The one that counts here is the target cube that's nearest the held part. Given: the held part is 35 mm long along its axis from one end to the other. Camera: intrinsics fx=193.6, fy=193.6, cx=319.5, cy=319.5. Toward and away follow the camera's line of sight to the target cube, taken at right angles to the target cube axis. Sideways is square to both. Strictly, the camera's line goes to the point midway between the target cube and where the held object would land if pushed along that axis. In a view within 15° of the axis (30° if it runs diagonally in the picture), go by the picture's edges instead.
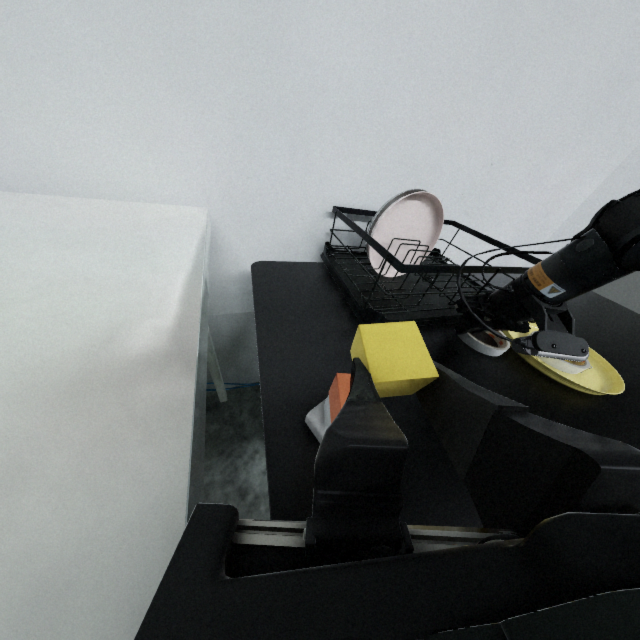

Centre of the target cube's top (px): (359, 392)
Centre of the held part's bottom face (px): (379, 371)
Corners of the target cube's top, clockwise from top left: (336, 372), (374, 374), (385, 415), (341, 414)
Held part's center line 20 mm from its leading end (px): (387, 359)
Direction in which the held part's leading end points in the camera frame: [0.00, 0.57, 0.82]
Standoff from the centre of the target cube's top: 35.7 mm
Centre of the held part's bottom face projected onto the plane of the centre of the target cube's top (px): (362, 395)
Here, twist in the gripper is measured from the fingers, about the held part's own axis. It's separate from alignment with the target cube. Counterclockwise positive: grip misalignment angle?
+7°
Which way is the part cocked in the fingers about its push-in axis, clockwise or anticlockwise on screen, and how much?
anticlockwise, 7°
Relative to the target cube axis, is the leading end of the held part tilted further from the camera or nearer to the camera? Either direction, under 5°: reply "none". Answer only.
Further
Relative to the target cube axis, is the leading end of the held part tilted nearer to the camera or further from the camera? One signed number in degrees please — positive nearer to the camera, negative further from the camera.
-15
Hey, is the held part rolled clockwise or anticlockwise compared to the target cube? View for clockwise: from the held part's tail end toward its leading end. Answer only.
Anticlockwise
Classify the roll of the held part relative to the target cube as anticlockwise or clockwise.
Anticlockwise
